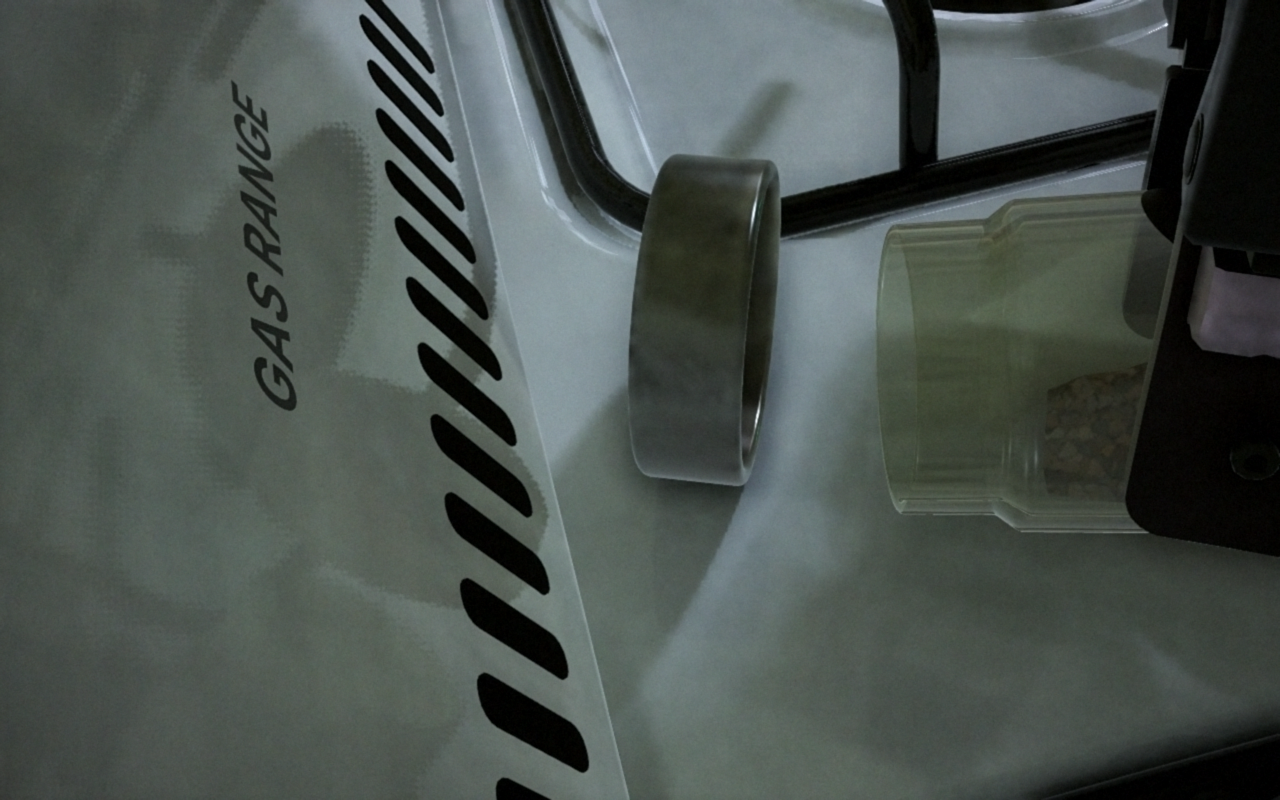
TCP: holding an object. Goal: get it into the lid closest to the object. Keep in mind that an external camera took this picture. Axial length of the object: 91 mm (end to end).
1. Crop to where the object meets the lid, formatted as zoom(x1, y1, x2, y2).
zoom(500, 0, 1190, 690)
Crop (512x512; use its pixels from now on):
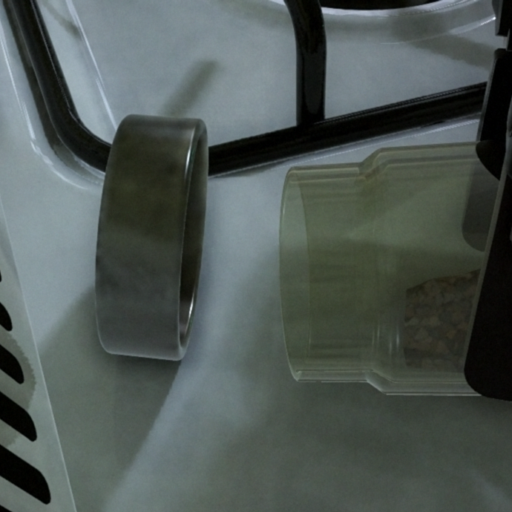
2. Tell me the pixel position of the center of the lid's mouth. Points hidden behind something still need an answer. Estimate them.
[194, 240]
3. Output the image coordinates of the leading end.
[295, 274]
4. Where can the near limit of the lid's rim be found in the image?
[183, 238]
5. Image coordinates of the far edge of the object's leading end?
[309, 272]
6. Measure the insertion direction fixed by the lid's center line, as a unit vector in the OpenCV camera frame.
[-0.98, -0.09, 0.17]
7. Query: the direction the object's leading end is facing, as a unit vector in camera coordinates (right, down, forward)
[-0.95, 0.03, 0.32]
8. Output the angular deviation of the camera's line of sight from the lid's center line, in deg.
84.9°
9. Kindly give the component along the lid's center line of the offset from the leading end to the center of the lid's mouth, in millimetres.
18.5 mm
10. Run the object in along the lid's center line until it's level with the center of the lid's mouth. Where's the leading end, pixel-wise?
[191, 264]
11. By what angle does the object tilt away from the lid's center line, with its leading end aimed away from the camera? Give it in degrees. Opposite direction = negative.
8.6
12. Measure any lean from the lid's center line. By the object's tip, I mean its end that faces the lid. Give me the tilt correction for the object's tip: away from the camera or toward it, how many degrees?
Toward the camera, 8.6°
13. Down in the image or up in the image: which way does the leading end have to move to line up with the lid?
up
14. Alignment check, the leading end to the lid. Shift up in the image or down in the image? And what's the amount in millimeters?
up, 4.3 mm
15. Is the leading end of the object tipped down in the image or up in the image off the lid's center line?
down
